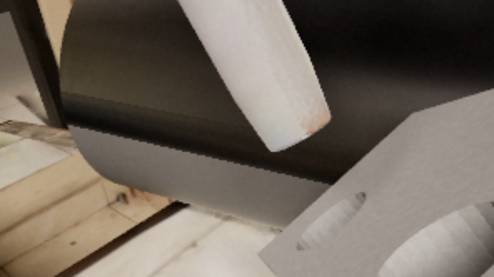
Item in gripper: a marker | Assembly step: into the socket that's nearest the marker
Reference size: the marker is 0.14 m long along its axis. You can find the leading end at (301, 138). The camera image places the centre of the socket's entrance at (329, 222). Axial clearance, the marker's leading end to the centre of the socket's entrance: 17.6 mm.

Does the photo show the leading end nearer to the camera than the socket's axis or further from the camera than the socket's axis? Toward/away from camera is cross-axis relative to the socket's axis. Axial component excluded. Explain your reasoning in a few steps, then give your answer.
Leading end at (301, 138), socket at (329, 222)
Gap along the axis ≈ 17.6 mm
Pushed straight in, it lands at (360, 210)
Its miss has a component of 10.1 px nearer to the camera
Scale that way ≈ 1.37 px/mm
Offset = 10.1 / 1.37 = 7.4 mm
Answer: Nearer
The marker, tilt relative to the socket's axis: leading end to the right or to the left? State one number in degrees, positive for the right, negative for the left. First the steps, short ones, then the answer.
Leading end at (301, 138)
20 mm back along its center line: (245, 35)
If it were straight, that would be at (227, 49)
The difference has a component of 22.3 px to the right
At about 5.97 px/mm, that's 22.3 / 5.97 = 3.7 mm
Its tail end leans asin(3.7 / 20) = 11° that way, so its leading end points to the left
Answer: -11
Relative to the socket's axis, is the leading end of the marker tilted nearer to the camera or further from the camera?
Further
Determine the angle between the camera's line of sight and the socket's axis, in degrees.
75°
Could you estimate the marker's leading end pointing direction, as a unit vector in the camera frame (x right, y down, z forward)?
[0.50, 0.82, 0.27]
